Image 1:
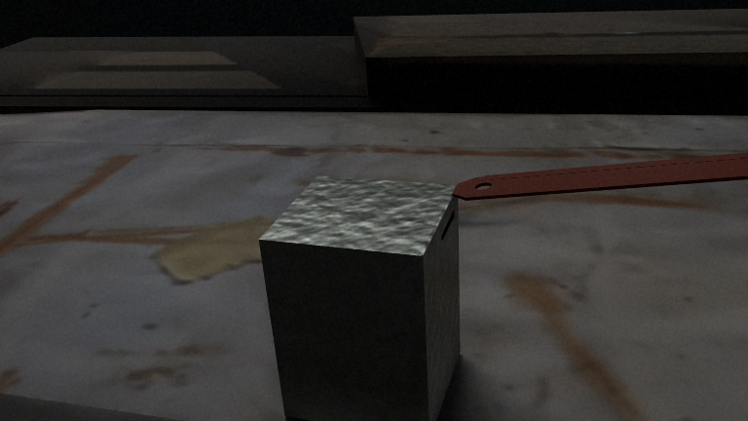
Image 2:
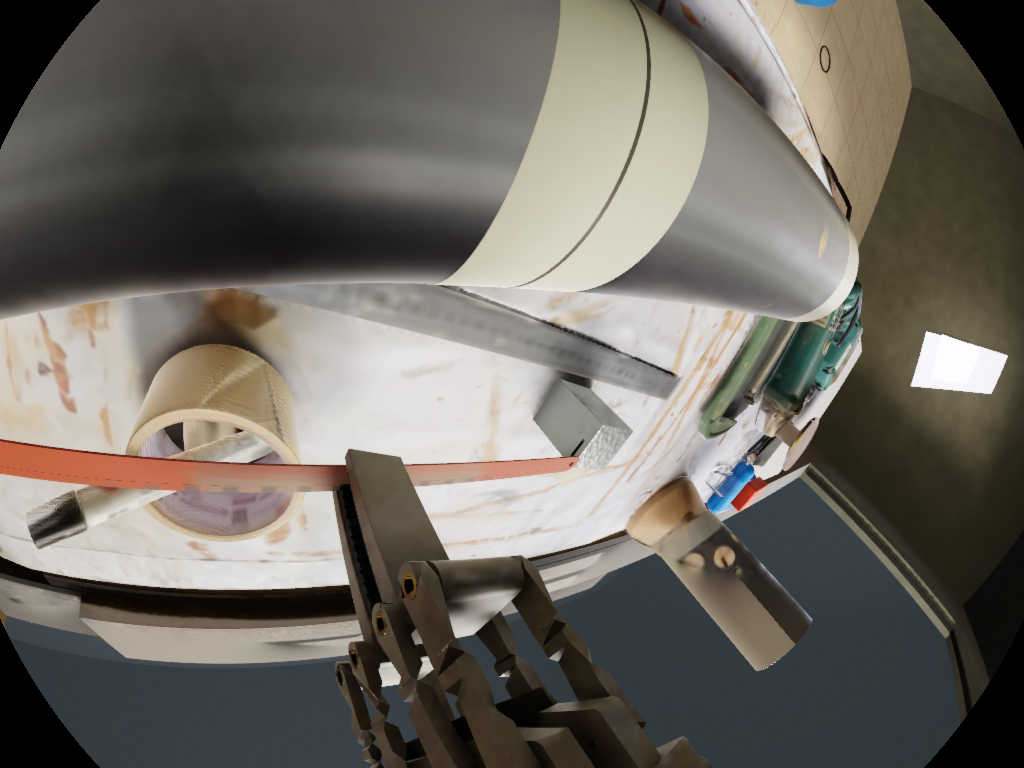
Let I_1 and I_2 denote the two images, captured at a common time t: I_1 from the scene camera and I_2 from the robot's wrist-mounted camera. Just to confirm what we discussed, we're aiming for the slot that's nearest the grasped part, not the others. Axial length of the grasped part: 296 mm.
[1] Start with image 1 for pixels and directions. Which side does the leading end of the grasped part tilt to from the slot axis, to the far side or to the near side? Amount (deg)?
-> far side, 6°
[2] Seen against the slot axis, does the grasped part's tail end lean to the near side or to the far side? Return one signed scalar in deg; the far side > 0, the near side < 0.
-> -6
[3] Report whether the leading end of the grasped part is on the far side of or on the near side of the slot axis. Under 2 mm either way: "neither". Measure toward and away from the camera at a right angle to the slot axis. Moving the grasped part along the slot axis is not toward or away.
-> far side
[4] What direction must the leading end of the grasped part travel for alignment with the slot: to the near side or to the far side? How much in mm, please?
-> near side, 2.8 mm
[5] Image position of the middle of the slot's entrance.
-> [448, 225]
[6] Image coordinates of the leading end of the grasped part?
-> [455, 189]
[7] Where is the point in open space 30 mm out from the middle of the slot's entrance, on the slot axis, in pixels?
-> [576, 236]
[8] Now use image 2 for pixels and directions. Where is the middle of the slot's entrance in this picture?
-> [577, 448]
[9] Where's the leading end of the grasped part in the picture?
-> [576, 462]
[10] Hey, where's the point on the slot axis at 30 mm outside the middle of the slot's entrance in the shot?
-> [546, 444]
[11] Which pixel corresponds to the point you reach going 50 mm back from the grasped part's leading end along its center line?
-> [530, 467]
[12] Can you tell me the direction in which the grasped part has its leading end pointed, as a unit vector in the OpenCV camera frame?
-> [0.63, 0.12, 0.77]
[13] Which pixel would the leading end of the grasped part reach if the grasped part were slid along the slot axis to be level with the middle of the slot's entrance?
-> [577, 462]
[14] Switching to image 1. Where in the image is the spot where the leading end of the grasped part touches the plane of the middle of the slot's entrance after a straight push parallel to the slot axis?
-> [453, 189]
